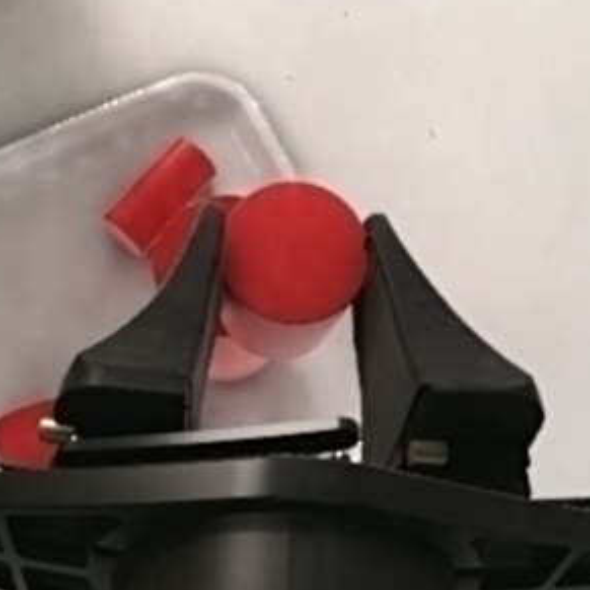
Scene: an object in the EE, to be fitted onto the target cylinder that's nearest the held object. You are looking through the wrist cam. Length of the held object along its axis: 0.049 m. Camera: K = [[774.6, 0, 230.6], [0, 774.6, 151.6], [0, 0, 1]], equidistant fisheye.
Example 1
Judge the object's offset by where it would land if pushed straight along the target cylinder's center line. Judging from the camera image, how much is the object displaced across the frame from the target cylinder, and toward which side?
16.8 mm toward the right

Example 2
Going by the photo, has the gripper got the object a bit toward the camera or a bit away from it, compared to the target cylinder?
A bit toward the camera, 10.1 mm.
